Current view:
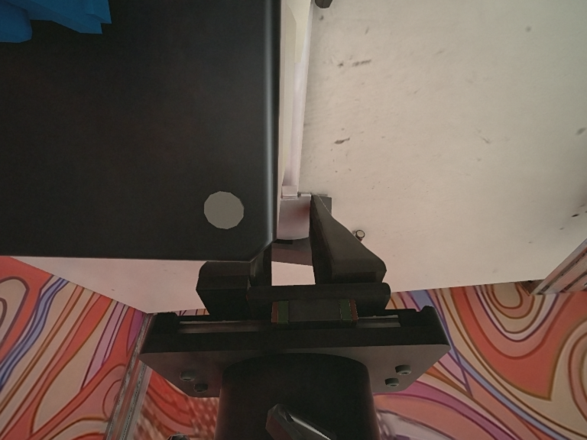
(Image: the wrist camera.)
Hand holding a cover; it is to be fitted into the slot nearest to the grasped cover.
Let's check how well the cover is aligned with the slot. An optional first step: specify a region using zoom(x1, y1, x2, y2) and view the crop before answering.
zoom(240, 180, 350, 290)
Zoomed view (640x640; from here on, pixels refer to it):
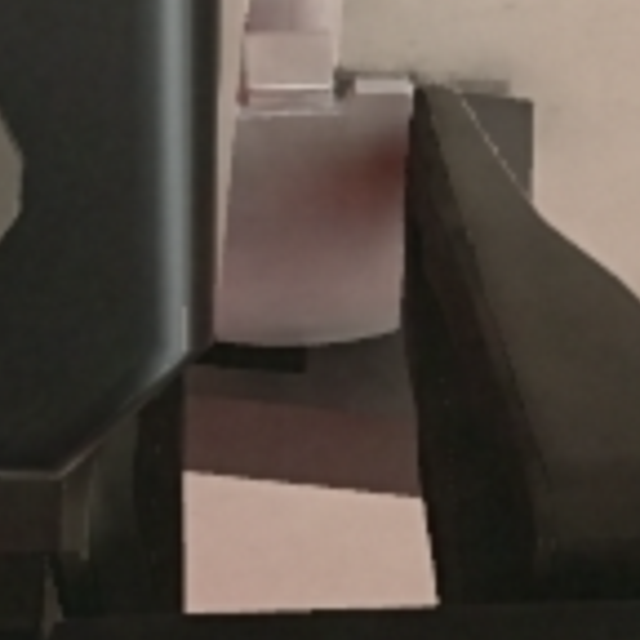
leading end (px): [305, 336]
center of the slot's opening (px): [205, 346]
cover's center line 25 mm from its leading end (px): [300, 251]
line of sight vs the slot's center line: 31 deg
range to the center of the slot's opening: 22.0 cm
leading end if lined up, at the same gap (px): [205, 341]
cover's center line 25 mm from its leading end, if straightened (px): [317, 231]
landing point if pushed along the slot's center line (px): [304, 341]
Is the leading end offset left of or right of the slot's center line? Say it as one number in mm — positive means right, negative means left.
13
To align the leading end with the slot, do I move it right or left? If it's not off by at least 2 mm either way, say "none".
left
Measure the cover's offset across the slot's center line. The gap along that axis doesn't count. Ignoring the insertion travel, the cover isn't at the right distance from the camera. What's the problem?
It's too far from the camera.
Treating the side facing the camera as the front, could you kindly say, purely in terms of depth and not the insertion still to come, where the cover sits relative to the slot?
Behind it
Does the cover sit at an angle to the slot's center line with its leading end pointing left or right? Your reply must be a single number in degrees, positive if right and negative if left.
4
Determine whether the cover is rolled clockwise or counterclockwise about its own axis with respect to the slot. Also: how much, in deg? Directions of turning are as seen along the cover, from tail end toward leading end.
8 deg counterclockwise
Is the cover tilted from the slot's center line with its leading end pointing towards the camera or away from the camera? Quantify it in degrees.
7 deg away
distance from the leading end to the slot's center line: 14 mm
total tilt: 8 deg
